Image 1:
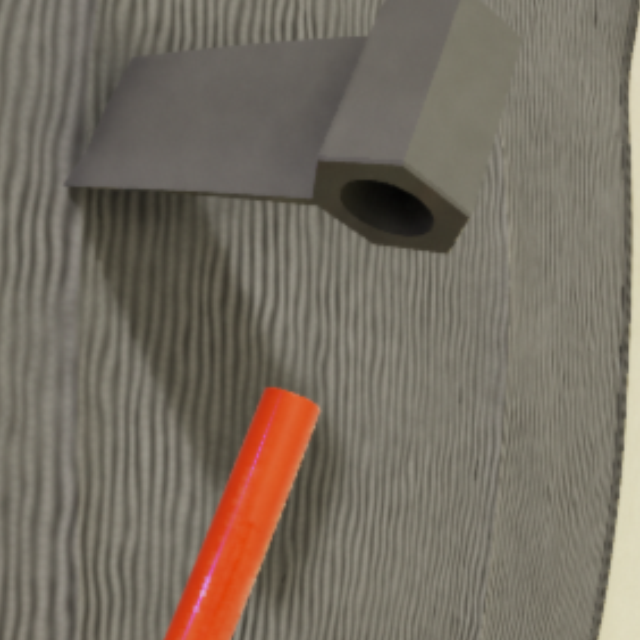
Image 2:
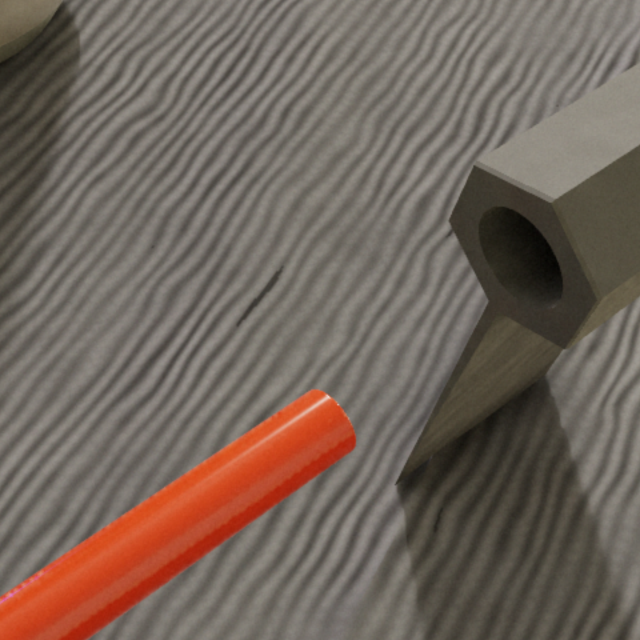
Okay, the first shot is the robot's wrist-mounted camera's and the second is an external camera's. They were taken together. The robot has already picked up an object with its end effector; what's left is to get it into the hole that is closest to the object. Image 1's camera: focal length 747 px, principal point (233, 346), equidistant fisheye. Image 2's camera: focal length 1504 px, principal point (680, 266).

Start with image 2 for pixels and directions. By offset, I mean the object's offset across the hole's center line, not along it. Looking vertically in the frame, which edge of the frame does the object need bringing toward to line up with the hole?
The top edge
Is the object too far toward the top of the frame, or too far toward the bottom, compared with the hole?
Too far toward the bottom
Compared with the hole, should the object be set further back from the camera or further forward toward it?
Further forward
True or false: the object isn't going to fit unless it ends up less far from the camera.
True
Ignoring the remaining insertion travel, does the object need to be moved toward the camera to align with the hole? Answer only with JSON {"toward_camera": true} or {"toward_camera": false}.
{"toward_camera": true}
